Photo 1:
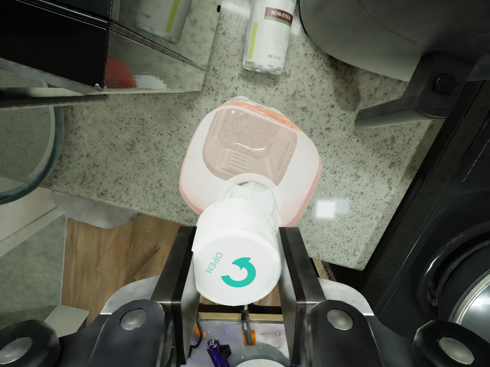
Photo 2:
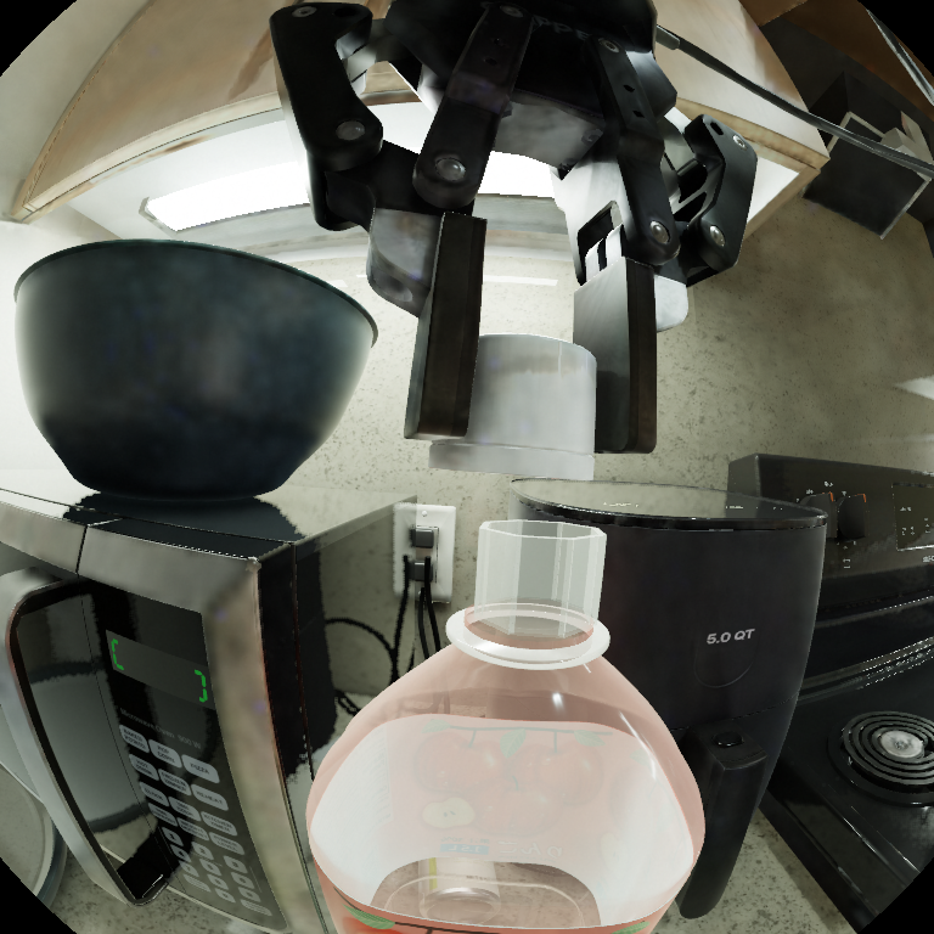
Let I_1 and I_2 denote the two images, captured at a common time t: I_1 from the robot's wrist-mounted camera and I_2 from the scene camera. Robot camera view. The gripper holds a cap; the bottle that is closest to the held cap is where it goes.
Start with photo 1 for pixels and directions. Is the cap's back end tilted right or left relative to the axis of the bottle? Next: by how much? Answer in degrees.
1.1 deg right
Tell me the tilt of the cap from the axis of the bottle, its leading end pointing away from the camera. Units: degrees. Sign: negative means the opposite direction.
-0.6
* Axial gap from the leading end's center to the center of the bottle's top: 10.0 mm
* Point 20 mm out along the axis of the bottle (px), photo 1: (253, 249)
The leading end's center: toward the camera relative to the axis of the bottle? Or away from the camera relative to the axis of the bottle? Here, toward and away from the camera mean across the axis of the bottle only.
Toward
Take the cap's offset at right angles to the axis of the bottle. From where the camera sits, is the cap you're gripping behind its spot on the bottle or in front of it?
In front
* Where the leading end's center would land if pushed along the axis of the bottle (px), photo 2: (507, 527)
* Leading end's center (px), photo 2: (510, 474)
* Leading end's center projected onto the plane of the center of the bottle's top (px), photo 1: (236, 220)
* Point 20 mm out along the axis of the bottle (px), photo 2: (548, 424)
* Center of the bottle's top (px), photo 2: (542, 528)
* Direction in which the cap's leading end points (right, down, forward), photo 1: [-0.01, -0.35, 0.94]
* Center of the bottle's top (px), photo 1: (252, 222)
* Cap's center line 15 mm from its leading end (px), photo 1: (234, 255)
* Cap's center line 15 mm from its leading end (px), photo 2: (516, 395)
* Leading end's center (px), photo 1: (235, 232)
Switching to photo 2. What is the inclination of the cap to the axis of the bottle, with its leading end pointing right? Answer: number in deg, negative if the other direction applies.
-1.2
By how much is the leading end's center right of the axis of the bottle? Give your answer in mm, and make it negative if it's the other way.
-6.8
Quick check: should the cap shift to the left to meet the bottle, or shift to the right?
It should shift to the right.
